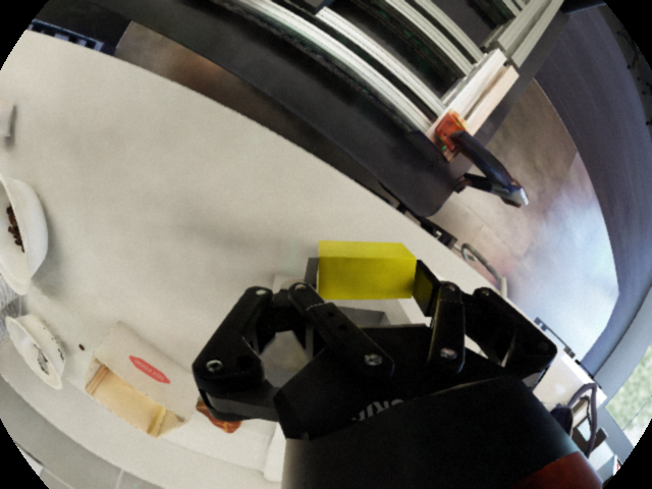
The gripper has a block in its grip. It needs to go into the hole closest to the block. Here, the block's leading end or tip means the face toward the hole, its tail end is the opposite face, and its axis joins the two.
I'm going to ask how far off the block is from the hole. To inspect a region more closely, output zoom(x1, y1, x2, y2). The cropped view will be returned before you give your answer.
zoom(270, 220, 430, 380)
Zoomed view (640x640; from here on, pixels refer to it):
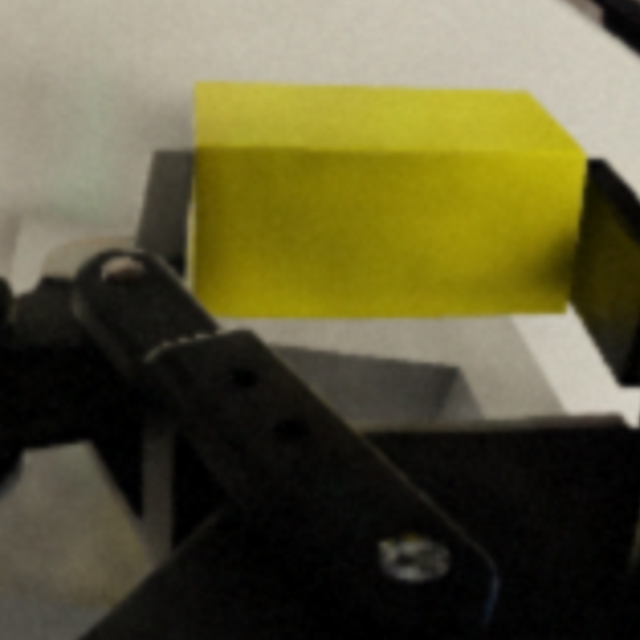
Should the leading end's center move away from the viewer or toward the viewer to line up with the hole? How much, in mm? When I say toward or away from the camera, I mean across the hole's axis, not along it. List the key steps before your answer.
Leading end at (371, 276), hole at (329, 397)
Gap along the axis ≈ 26.2 mm
Pushed straight in, it lands at (329, 397)
Its miss has a component of 0.1 px away from the viewer
Scale that way ≈ 3.09 px/mm
Offset = 0.1 / 3.09 = 0.0 mm
So: 0.0 mm
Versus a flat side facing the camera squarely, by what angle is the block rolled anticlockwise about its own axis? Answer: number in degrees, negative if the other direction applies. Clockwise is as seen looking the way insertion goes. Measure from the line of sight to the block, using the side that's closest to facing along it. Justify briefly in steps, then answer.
Across its leading end, its midline runs from (190, 273) to (542, 275)
Square to the camera, that would run from (194, 255) to (549, 293)
So it's rolled about 12° anticlockwise
So: 12
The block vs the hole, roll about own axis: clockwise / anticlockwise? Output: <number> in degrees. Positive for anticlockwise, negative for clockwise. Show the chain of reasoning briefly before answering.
Across its leading end, its midline runs from (190, 273) to (542, 275)
Matched to the hole, that would run from (190, 279) to (538, 269)
So it's rolled about 4° clockwise
So: -4
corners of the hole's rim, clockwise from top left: (156, 327), (461, 366), (507, 464), (161, 431)
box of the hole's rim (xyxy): [156, 327, 507, 464]
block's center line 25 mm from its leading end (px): (386, 139)
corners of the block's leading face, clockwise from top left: (191, 234), (519, 238), (567, 318), (189, 318)
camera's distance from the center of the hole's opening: 18.7 cm
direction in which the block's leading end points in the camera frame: [-0.04, 0.94, 0.33]
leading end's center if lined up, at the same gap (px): (371, 276)
